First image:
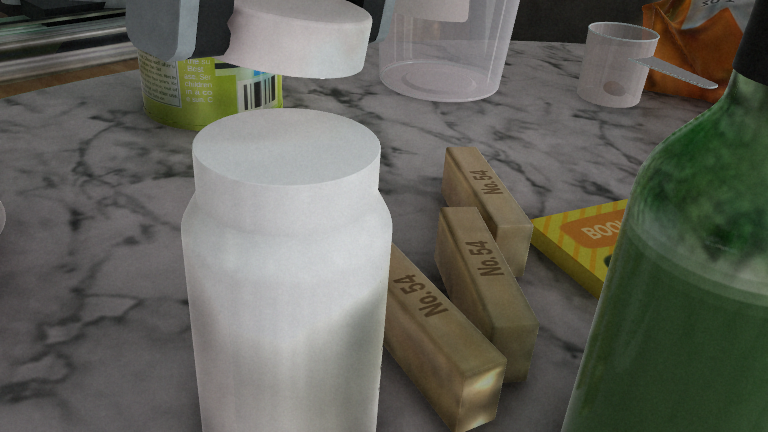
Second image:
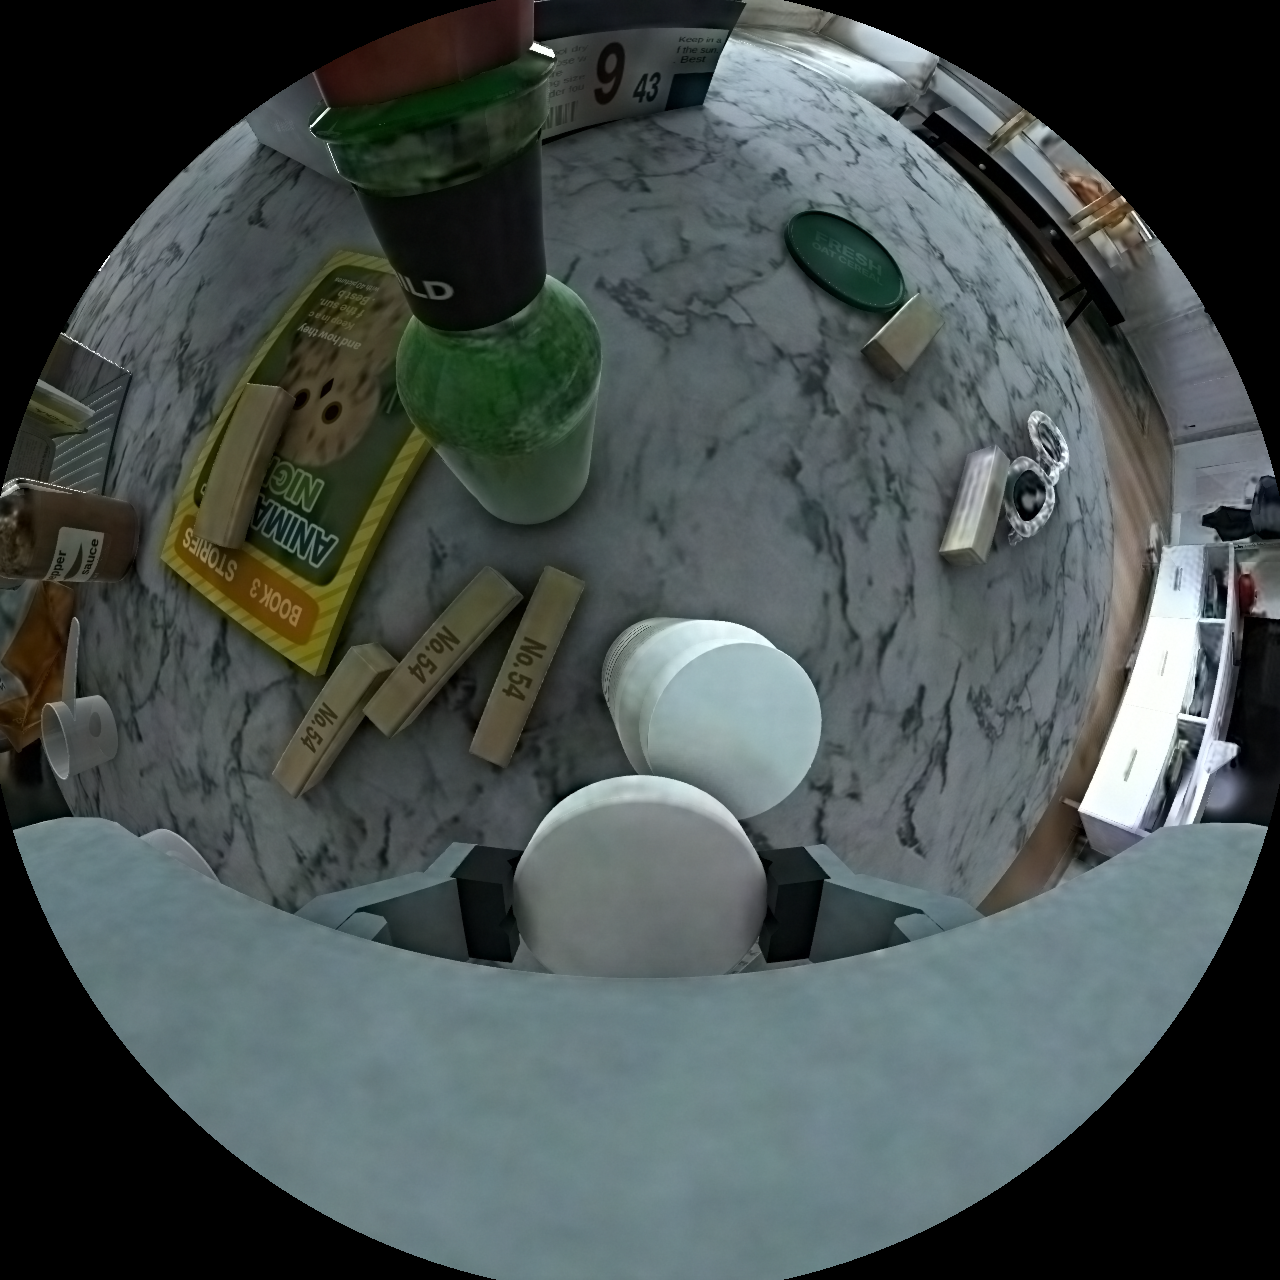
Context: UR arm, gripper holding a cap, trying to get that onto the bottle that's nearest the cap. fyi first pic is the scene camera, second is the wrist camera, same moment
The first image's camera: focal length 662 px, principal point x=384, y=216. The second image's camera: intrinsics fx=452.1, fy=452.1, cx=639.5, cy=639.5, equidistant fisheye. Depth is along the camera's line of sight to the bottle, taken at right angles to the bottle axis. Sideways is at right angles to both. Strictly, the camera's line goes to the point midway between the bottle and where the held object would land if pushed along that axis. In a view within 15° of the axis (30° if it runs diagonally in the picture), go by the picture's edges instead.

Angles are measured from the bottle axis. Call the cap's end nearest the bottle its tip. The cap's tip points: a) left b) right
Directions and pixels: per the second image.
b

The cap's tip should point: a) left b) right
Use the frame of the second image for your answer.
a

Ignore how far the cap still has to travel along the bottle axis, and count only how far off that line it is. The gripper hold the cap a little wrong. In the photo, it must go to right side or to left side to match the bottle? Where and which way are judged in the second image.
Right side

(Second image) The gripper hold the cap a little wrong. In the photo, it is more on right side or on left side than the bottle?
Left side

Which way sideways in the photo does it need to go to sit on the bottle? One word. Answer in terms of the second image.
right

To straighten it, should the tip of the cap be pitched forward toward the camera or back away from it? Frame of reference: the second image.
The tip should be pitched forward toward the camera.

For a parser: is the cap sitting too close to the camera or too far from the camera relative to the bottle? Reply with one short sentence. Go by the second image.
It is too far from the camera.
